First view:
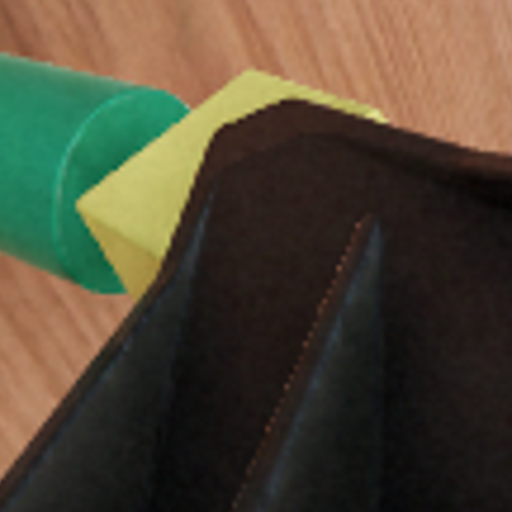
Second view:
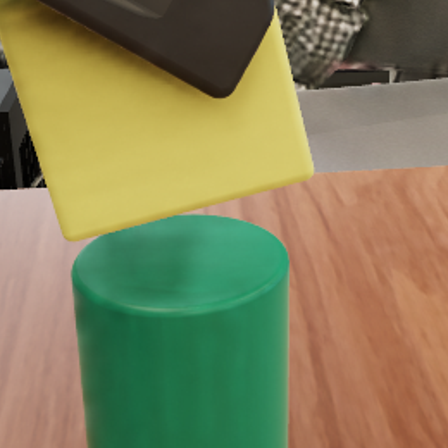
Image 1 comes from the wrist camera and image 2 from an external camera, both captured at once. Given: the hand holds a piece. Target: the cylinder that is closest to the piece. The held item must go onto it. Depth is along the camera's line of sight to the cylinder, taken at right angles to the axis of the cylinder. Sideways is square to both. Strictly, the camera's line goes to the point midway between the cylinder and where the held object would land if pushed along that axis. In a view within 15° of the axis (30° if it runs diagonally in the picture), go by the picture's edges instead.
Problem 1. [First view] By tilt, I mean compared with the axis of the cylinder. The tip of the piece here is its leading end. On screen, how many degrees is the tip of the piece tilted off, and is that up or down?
6°, up
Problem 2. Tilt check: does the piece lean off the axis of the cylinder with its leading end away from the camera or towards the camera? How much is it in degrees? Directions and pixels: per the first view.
15 degrees away
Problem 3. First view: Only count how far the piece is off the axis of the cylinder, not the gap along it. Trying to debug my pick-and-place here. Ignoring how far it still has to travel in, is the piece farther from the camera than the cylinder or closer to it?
Farther
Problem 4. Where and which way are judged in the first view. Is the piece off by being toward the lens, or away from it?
Away from the lens, 3 mm.
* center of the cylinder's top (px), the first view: (138, 192)
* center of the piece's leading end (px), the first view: (210, 213)
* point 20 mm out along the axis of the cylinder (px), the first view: (243, 226)
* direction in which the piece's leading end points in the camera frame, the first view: [-0.55, -0.10, 0.83]
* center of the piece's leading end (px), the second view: (192, 183)
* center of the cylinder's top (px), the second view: (181, 256)
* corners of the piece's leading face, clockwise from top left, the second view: (90, 186), (295, 133), (317, 180), (63, 247)
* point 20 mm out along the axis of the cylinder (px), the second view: (175, 116)
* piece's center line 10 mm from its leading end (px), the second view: (171, 110)
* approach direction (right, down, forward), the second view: [-0.01, 0.93, 0.37]
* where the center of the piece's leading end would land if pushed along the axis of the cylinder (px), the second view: (196, 262)
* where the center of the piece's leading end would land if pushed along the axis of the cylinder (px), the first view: (152, 194)
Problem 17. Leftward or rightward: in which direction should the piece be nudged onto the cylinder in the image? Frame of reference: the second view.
Leftward
